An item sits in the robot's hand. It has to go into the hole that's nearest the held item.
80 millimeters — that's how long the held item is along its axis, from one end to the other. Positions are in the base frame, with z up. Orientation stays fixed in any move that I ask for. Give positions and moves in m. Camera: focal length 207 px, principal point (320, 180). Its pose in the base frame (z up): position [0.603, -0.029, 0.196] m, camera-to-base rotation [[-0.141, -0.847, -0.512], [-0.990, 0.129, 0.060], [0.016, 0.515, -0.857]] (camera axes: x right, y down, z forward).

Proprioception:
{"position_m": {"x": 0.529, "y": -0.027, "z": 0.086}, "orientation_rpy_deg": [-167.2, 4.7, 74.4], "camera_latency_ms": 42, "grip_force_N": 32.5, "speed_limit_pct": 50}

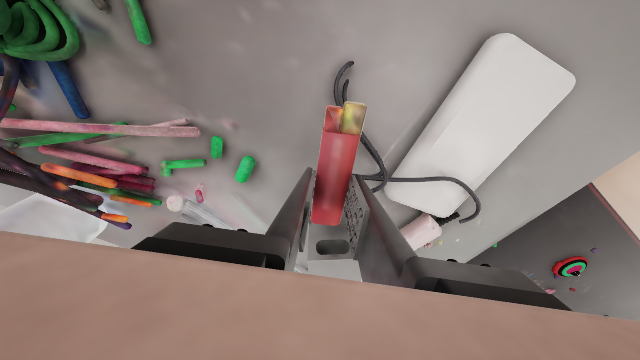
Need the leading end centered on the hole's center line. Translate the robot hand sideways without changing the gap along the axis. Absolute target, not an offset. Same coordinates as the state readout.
{"x": 0.528, "y": -0.032, "z": 0.095}
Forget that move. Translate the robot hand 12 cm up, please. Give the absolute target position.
{"x": 0.529, "y": -0.027, "z": 0.206}
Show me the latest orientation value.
[-167.2, 4.7, 74.4]
